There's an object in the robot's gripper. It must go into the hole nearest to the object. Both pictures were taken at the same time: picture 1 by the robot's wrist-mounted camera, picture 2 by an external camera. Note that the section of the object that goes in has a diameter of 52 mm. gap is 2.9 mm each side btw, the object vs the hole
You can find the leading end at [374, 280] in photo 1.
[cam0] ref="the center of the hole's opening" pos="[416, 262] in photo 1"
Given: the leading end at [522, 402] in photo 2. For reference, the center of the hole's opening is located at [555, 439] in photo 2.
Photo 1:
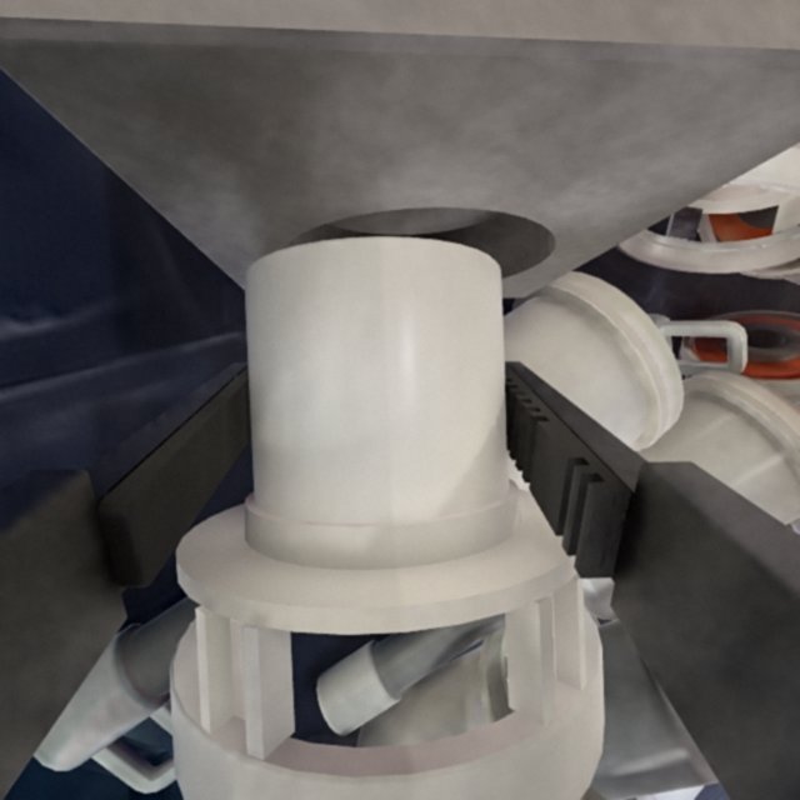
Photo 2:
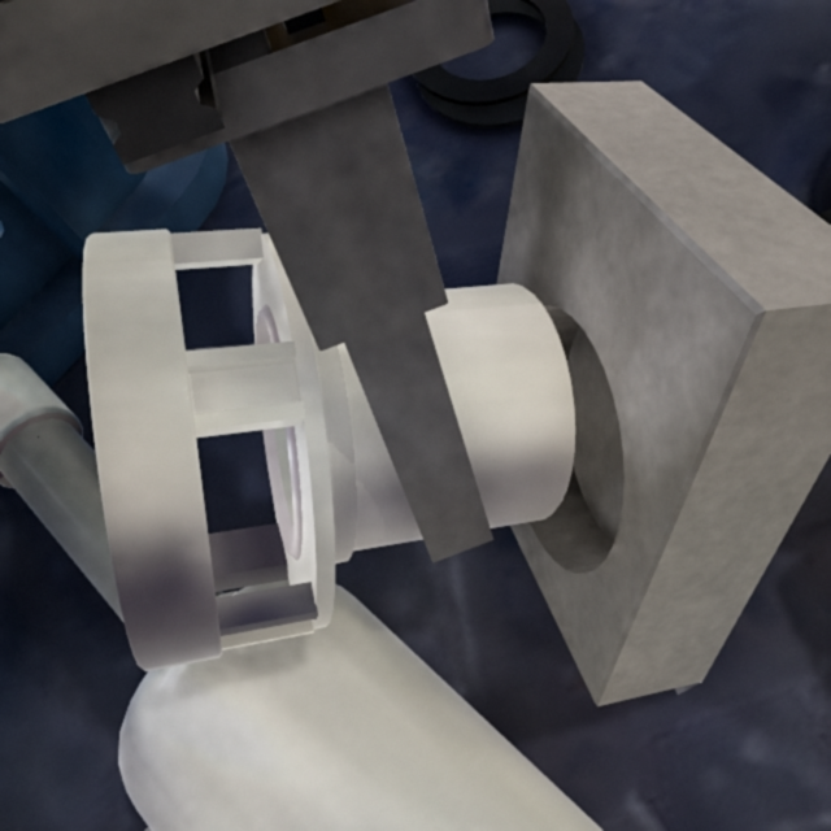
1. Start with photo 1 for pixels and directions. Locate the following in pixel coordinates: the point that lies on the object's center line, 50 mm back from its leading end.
[384, 516]
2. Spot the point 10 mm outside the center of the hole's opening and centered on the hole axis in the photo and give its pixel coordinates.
[418, 308]
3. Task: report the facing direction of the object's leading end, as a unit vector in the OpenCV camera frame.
[-0.04, -1.00, -0.02]
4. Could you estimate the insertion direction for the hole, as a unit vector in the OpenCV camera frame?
[-0.04, -1.00, -0.02]
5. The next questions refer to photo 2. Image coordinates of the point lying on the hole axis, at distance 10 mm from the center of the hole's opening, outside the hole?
[512, 446]
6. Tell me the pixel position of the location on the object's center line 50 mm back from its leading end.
[295, 430]
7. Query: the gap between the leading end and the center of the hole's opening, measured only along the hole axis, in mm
5 mm
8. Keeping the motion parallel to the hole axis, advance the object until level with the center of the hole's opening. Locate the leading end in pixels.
[540, 400]
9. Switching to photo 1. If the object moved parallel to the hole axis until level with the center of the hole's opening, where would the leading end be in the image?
[373, 258]
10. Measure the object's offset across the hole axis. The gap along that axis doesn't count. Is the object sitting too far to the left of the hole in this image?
Yes
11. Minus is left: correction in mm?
9 mm
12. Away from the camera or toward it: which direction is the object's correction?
Away from the camera.
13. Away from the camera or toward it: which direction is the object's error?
Toward the camera.
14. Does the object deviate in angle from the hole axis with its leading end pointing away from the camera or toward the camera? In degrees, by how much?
0°
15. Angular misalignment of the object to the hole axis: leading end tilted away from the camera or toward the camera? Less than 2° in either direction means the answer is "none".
none
